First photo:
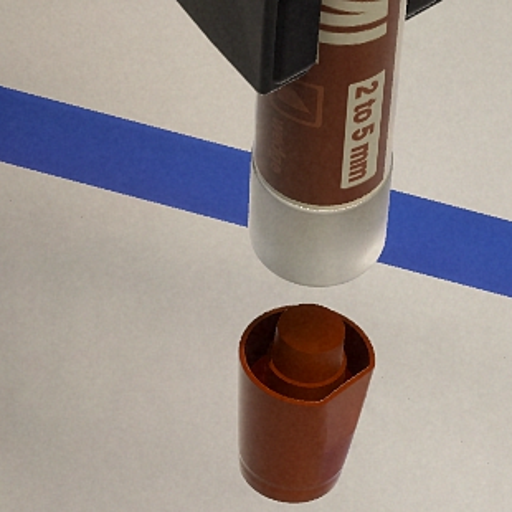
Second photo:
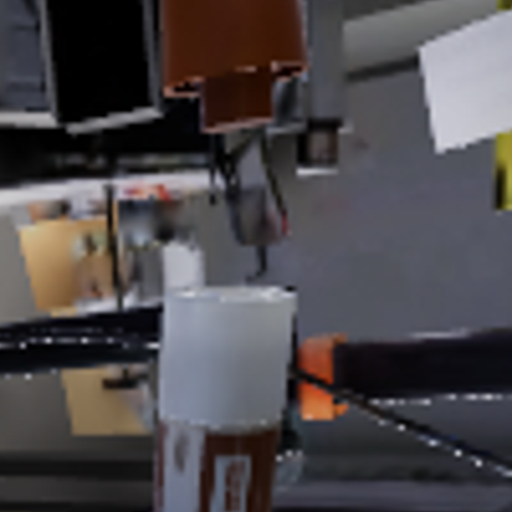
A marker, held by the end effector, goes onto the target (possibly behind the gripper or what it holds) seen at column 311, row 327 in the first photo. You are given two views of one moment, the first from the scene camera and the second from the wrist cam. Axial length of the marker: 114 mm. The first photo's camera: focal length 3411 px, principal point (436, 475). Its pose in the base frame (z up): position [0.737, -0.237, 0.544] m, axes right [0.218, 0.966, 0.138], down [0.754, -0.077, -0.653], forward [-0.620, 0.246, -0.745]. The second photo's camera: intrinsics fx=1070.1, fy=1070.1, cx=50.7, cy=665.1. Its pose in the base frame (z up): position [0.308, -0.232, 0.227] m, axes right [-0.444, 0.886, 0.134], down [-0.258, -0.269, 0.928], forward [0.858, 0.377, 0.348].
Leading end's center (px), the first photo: (316, 232)
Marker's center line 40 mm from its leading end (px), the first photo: (330, 34)
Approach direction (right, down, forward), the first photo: [-0.14, 0.65, 0.74]
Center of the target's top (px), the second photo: (238, 125)
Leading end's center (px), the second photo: (230, 291)
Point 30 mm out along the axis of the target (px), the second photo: (254, 363)
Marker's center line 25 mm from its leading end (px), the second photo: (214, 471)
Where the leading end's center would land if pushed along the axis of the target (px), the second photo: (218, 129)
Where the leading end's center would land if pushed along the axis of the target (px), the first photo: (300, 338)
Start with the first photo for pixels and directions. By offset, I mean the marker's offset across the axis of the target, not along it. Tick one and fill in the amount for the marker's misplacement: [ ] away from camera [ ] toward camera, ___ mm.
Toward camera, 2.3 mm
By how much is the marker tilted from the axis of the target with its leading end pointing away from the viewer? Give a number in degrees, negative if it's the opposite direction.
9
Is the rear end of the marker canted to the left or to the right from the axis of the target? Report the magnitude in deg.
Left, 3°
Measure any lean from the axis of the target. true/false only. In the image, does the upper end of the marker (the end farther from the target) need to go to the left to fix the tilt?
false
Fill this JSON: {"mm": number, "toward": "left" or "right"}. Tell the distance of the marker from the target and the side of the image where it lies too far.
{"mm": 1.2, "toward": "left"}
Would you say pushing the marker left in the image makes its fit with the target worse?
Yes
